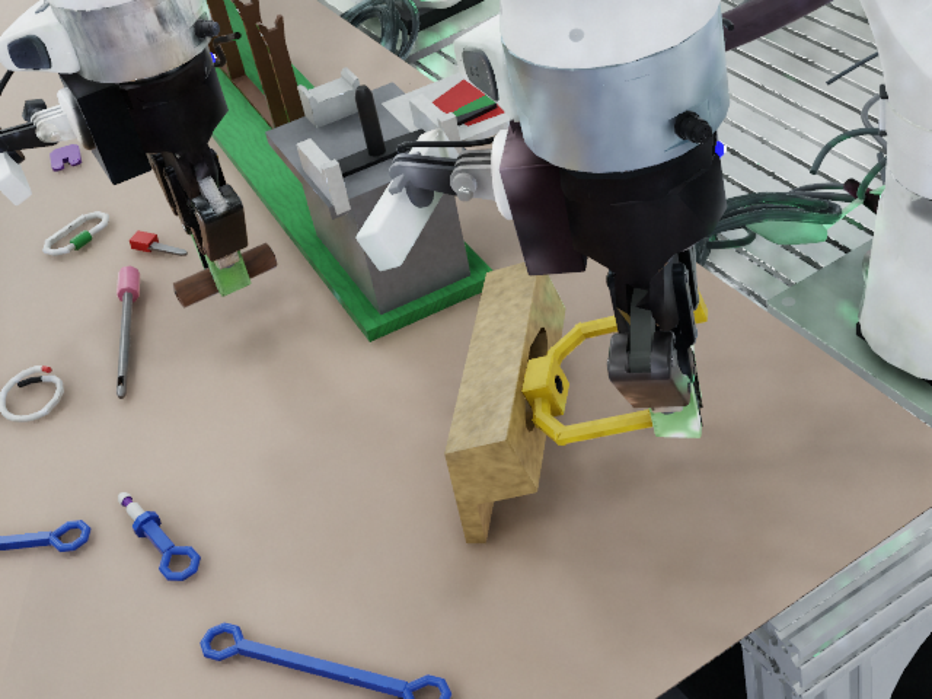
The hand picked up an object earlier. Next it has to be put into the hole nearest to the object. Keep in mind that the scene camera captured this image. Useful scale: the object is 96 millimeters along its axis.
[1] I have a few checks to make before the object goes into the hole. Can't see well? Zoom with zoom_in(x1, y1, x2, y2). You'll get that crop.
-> zoom_in(460, 220, 780, 540)
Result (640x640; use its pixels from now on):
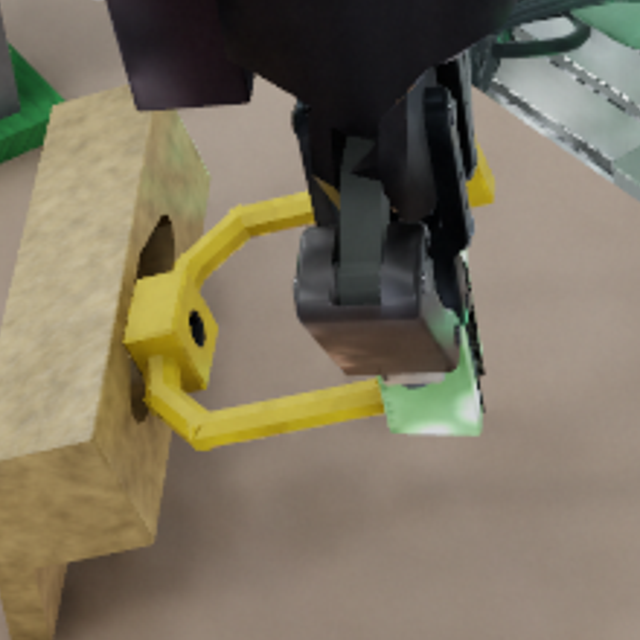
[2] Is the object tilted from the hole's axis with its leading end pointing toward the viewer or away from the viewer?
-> away
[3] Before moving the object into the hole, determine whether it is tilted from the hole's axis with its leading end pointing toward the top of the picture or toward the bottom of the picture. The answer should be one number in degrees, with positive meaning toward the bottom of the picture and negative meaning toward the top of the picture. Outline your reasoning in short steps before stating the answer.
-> Leading end at [144, 340]
50 mm back along its center line: [312, 303]
If it were straight, that would be at [313, 299]
The difference has a component of 3.6 px toward the bottom of the picture
At about 3.7 px/mm, that's 3.6 / 3.7 = 1.0 mm
Its rear end leans asin(1.0 / 50) = 1° that way, so its leading end points toward the top of the picture
Answer: -1
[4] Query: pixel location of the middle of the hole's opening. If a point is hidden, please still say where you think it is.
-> [153, 315]
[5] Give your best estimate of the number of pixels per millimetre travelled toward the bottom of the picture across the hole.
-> 3.5
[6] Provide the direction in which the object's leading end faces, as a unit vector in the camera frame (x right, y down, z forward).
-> [-0.88, 0.21, 0.42]
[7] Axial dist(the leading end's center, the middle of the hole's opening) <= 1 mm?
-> yes
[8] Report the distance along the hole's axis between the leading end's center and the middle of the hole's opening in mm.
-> 1.0 mm
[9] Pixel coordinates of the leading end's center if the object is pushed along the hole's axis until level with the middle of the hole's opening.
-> [141, 340]
